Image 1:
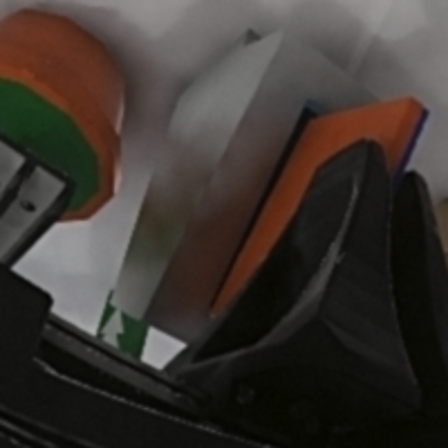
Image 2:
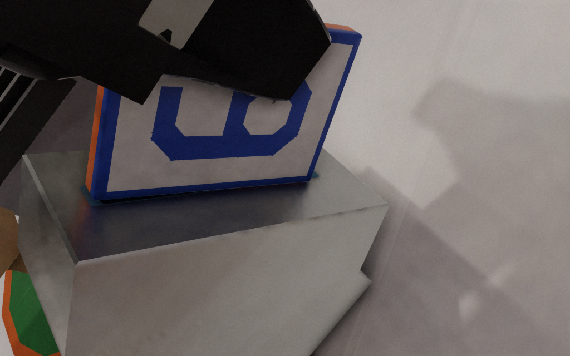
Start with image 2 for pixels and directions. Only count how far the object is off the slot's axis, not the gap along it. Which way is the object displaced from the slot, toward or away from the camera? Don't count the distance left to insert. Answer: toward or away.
toward
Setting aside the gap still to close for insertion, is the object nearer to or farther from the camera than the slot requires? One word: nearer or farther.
nearer
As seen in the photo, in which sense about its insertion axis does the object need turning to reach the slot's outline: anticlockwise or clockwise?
anticlockwise
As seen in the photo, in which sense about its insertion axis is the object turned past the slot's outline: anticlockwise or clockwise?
clockwise
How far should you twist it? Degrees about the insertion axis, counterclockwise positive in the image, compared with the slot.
+2
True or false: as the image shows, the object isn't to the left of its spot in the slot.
False
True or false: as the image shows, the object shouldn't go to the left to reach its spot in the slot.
True
